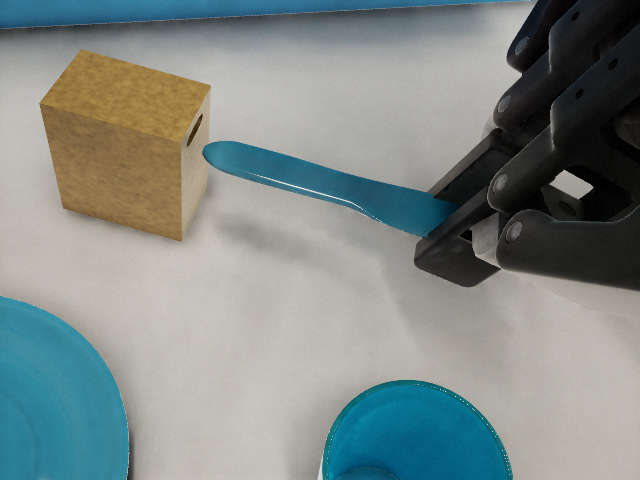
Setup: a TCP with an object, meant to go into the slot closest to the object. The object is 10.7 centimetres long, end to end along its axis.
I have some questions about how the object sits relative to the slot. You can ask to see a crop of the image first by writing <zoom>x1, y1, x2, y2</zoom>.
<zoom>170, 50, 380, 260</zoom>
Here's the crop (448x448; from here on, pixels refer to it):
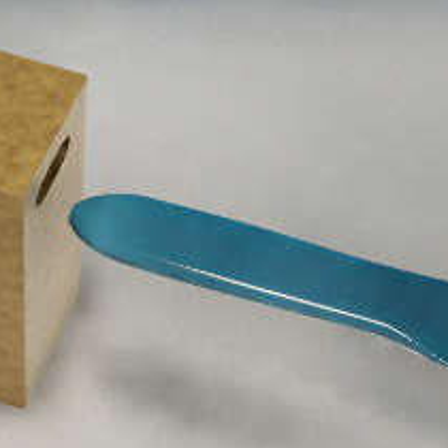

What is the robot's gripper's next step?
Move the object 4.9 mm toward the top of the picture and 2.2 mm nearer to the camera. Then slide it straight in.
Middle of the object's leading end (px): [72, 212]
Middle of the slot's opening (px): [53, 170]
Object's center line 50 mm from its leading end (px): [414, 305]
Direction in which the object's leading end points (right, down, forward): [-0.96, -0.27, 0.04]
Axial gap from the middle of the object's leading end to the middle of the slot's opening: 3.6 mm
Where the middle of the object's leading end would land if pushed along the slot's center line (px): [48, 205]
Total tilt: 1°
